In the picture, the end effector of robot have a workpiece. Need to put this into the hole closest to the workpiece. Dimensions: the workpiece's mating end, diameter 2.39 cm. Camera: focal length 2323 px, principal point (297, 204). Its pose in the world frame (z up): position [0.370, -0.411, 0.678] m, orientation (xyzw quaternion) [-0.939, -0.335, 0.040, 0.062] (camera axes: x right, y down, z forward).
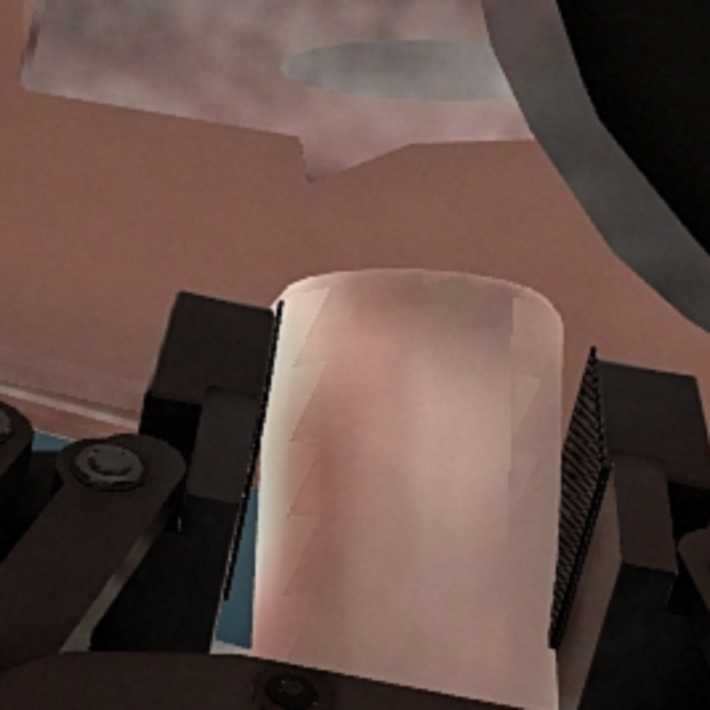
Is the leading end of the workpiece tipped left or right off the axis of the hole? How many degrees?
Right, 0.6°
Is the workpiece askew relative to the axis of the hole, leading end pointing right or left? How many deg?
Right, 0.6°
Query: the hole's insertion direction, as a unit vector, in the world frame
[-0.61, 0.79, 0.00]
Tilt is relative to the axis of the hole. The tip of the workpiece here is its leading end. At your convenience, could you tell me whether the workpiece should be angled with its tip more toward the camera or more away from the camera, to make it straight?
Toward
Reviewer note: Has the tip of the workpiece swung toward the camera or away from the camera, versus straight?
The tip has swung 7.1° away from the camera.
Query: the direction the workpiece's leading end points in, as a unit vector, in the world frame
[-0.59, 0.79, -0.12]
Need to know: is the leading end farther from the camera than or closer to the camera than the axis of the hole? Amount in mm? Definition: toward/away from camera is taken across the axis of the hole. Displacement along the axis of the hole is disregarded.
0 mm
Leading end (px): (415, 300)
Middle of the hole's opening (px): (429, 72)
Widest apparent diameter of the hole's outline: 301 px
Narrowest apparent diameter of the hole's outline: 60 px
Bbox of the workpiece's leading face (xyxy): [268, 265, 562, 332]
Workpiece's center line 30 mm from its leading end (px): (402, 673)
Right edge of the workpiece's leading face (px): (563, 306)
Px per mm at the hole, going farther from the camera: 2.4
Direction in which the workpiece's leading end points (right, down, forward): [0.05, -0.96, 0.26]
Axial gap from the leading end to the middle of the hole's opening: 19 mm
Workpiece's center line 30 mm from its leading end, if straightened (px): (406, 673)
